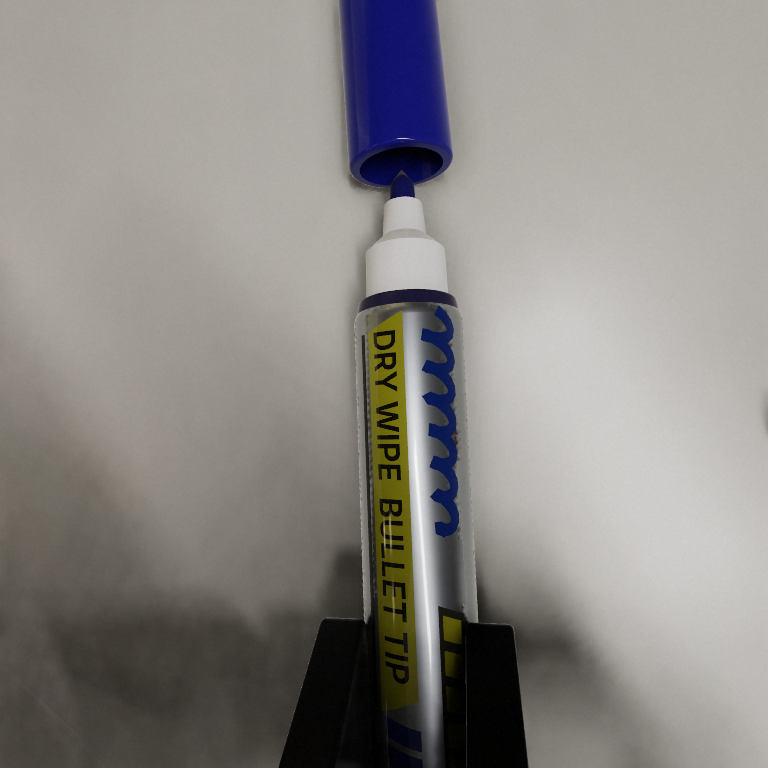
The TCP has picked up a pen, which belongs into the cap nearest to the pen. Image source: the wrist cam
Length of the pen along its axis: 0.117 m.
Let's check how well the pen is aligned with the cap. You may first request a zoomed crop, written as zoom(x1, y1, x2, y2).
zoom(270, 120, 520, 370)
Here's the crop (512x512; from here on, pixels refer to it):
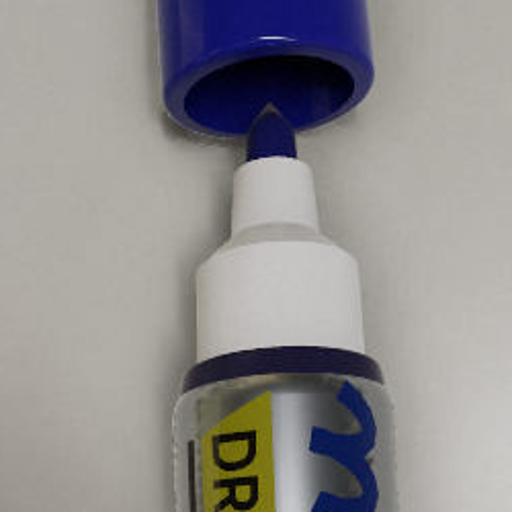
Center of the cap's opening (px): (268, 97)
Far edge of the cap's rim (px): (271, 132)
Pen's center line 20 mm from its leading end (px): (278, 317)
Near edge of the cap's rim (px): (264, 55)
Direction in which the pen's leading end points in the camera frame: [-0.04, -1.00, 0.07]
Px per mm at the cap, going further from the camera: 4.9
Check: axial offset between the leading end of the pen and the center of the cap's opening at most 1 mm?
Yes
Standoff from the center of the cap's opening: 0.2 mm
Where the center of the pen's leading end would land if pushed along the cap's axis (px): (269, 98)
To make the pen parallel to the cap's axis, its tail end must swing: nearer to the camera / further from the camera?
Further
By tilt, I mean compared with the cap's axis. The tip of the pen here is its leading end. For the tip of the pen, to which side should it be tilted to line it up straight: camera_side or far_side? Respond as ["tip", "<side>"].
["tip", "camera_side"]
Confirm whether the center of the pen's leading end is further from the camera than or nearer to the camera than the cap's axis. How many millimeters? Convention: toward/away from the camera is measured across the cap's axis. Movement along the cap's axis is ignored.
Further, 0.2 mm
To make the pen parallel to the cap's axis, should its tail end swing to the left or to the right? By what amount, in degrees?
Right, 2°
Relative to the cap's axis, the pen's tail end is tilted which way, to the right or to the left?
Left
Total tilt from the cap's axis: 7°
